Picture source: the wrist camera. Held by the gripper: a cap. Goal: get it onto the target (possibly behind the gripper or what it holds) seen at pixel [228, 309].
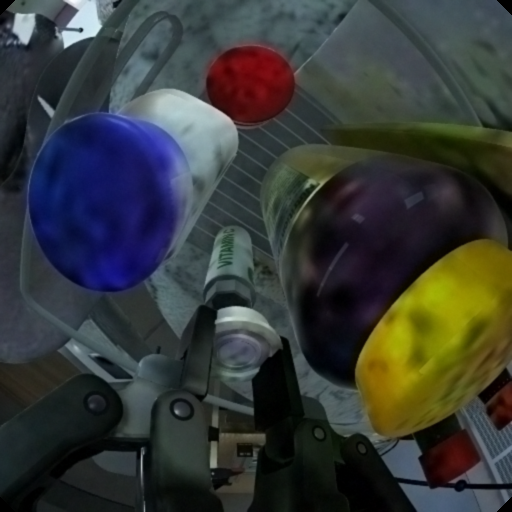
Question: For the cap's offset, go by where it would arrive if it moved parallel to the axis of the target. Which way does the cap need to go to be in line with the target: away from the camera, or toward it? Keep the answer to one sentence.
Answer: It needs to go away from the camera.

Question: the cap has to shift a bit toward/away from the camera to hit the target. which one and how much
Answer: away, 3.0 mm

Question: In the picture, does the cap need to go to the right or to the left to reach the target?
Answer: It needs to go to the left.

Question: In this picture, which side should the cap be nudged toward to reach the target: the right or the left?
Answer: It should be nudged toward the left.

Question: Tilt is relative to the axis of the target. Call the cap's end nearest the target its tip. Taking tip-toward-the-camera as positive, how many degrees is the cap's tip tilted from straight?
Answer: -4 degrees
